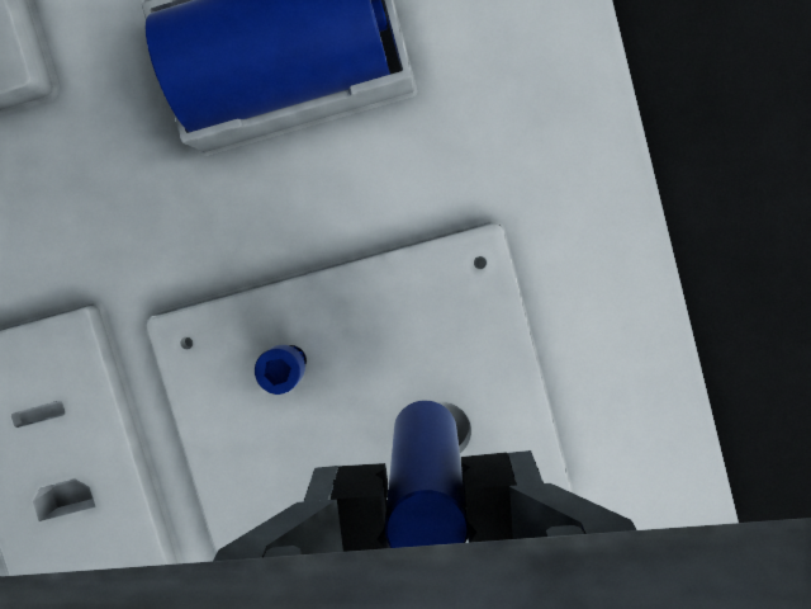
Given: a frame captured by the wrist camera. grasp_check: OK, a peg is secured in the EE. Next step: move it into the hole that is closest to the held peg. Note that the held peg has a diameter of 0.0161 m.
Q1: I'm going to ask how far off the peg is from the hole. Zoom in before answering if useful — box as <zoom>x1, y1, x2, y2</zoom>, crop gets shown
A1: <zoom>290, 350, 530, 590</zoom>
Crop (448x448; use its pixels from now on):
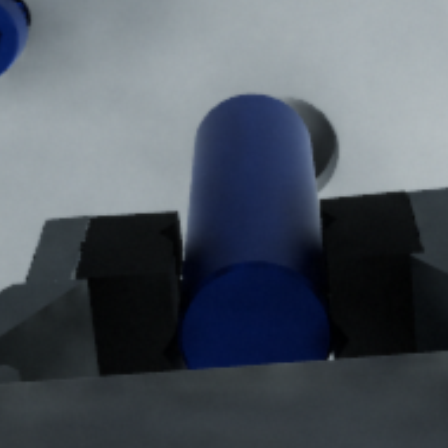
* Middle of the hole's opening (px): (283, 151)
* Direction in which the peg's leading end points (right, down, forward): [0.02, -0.22, 0.98]
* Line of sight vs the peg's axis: 23°
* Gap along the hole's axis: 27 mm
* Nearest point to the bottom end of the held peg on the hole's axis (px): (287, 204)
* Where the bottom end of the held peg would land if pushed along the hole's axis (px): (253, 101)
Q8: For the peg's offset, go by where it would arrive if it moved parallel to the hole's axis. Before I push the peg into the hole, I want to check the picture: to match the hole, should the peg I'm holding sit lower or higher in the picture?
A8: lower
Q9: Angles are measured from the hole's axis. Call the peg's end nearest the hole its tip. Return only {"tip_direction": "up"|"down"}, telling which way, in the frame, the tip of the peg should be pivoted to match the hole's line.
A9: {"tip_direction": "down"}
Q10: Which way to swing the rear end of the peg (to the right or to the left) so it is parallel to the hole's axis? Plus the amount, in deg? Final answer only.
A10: 1° left
